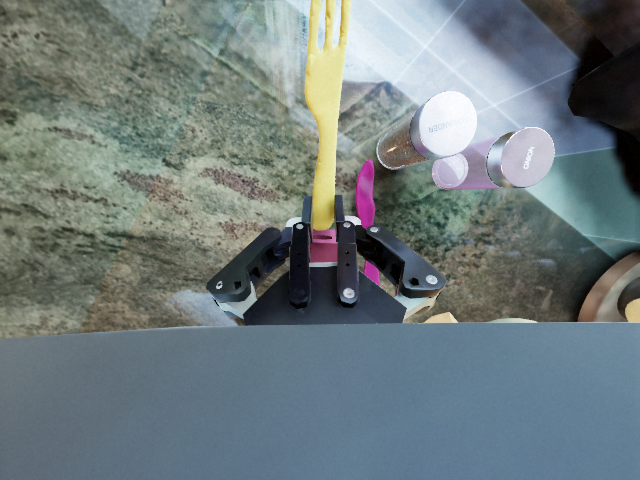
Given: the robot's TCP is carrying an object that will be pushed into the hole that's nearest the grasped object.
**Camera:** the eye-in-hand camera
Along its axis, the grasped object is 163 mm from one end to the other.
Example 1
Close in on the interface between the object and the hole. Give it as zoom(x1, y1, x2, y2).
zoom(290, 150, 400, 260)
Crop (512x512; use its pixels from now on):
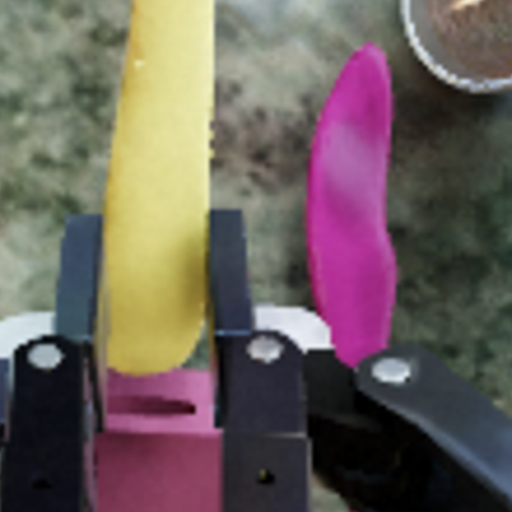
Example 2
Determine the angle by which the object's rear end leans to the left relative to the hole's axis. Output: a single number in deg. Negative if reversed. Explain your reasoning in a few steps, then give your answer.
Leading end at (144,372)
50 mm back along its center line: (152,162)
If it were straight, that would be at (188,162)
The difference has a component of 35.1 px to the left
At about 5.69 px/mm, that's 35.1 / 5.69 = 6.2 mm
Its rear end leans asin(6.2 / 50) = 7° that way, so its leading end points to the right
Answer: +7
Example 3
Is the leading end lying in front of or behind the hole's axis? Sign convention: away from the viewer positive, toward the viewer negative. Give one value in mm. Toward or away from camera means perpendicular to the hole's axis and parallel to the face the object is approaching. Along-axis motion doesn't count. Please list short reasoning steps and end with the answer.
Leading end at (144,372), hole at (138,406)
Gap along the axis ≈ 2.6 mm
Pushed straight in, it lands at (143,382)
Its miss has a component of 24.3 px away from the viewer
Scale that way ≈ 3.22 px/mm
Offset = 24.3 / 3.22 = 7.5 mm
Answer: +7.5
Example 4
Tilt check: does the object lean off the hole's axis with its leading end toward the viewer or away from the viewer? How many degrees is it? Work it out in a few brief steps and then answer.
If it were straight, the object would be seen about 49° from end-on
It's seen about 47° from end-on
Its rear end leans 49 - 47 = 2° toward the viewer, so its leading end points away from the viewer
Answer: Away, 2°
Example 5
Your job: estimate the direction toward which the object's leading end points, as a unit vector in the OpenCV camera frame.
[-0.02, 0.71, 0.71]
